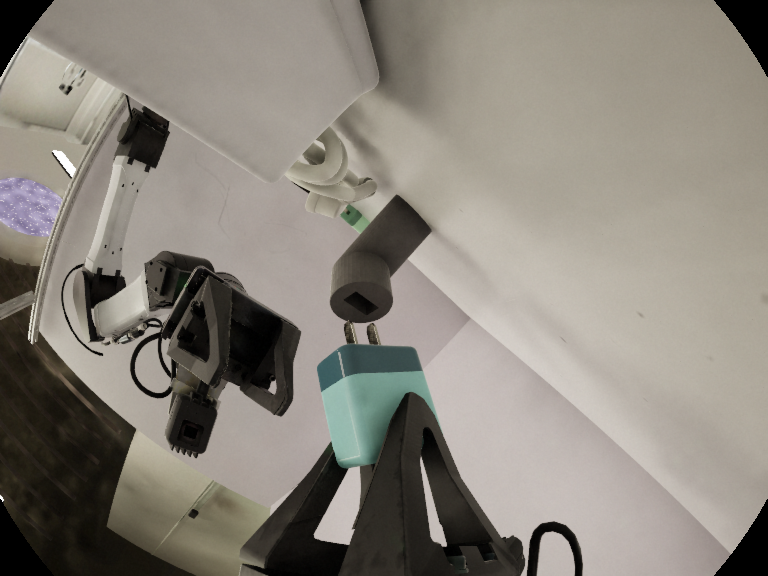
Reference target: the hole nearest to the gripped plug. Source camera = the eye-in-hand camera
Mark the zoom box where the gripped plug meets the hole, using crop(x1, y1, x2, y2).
crop(280, 260, 480, 460)
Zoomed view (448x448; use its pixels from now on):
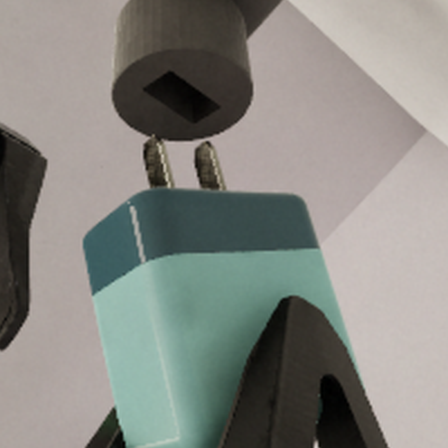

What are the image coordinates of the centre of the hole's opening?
(182, 98)

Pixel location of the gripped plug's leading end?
(177, 142)

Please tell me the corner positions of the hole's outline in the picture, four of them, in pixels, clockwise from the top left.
(141, 89), (170, 70), (221, 107), (193, 124)

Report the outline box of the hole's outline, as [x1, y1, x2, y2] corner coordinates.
[141, 70, 221, 124]

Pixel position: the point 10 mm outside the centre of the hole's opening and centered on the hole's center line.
(183, 135)

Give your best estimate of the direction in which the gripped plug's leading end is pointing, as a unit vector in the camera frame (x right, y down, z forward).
[-0.25, -0.83, 0.50]

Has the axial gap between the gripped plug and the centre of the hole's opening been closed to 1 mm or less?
No

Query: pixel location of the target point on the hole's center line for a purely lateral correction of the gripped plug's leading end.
(183, 134)

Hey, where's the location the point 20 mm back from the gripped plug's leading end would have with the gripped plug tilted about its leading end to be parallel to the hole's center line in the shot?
(180, 226)

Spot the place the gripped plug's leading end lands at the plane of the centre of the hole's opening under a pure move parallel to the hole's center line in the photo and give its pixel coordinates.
(176, 106)

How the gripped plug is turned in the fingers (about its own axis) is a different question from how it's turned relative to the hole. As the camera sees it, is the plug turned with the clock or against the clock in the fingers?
against

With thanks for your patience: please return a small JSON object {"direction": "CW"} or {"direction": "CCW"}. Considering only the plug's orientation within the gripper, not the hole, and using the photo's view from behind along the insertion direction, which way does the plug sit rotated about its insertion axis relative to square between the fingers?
{"direction": "CCW"}

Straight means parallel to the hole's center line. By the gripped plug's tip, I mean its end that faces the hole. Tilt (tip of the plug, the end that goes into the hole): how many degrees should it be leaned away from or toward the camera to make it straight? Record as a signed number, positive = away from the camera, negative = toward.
12°

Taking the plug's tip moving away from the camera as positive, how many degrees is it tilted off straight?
-12°

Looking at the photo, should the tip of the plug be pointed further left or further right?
It should be pointed further right.

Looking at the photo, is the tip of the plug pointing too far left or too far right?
It's pointing too far left.

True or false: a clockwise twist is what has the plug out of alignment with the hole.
False

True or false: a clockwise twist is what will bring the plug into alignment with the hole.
True

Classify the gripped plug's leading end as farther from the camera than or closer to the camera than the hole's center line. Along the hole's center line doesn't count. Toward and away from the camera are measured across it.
Farther

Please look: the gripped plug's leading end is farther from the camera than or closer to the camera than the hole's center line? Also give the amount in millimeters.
2.5 mm farther
